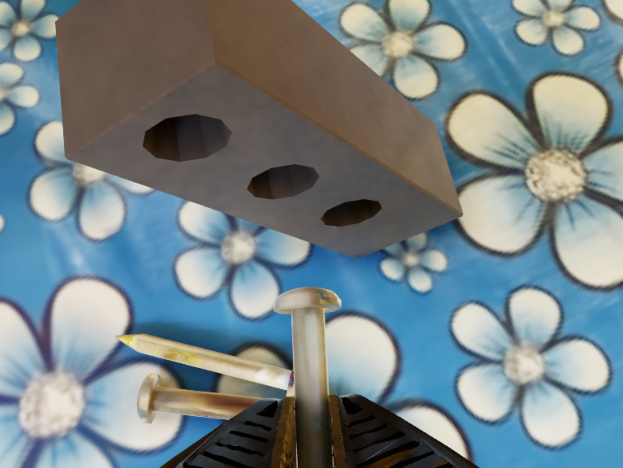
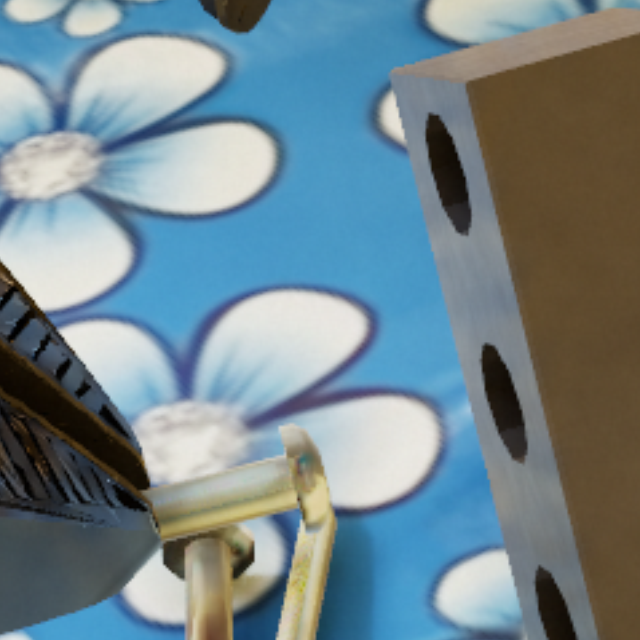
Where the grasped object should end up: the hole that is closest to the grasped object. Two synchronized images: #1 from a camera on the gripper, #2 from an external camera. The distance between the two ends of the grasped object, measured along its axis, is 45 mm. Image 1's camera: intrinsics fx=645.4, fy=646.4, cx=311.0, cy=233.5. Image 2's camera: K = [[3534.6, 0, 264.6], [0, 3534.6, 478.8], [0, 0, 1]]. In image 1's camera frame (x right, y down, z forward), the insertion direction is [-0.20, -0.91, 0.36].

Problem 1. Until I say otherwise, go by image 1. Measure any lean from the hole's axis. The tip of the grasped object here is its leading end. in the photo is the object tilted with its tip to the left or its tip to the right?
right
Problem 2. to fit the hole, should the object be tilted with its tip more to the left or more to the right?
left
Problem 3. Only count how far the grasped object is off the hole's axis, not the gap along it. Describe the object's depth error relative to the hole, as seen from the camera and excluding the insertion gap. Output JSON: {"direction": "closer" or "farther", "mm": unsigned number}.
{"direction": "farther", "mm": 2}
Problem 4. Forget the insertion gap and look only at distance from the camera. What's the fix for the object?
Move it toward the camera.
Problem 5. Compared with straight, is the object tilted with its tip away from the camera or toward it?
It's tilted with its tip toward the camera.
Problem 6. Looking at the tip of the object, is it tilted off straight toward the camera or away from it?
Toward
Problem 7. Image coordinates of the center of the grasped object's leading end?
(306, 289)
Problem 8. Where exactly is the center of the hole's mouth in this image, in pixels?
(283, 182)
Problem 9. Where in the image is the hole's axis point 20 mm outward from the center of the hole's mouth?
(305, 287)
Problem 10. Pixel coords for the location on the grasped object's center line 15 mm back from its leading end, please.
(311, 379)
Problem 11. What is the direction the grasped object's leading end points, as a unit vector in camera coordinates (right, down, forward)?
[-0.05, -0.96, 0.28]
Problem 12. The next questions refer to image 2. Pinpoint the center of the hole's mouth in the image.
(503, 403)
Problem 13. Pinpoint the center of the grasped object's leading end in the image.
(324, 472)
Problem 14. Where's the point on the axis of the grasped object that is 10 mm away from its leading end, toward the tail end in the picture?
(230, 496)
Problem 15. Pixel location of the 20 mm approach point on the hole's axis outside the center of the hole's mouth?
(322, 457)
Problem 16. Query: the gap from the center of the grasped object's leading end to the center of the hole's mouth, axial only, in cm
2.0 cm
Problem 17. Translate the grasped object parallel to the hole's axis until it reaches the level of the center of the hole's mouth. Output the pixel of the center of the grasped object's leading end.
(505, 418)
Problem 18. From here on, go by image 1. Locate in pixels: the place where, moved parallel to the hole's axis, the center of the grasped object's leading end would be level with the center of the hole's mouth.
(285, 187)
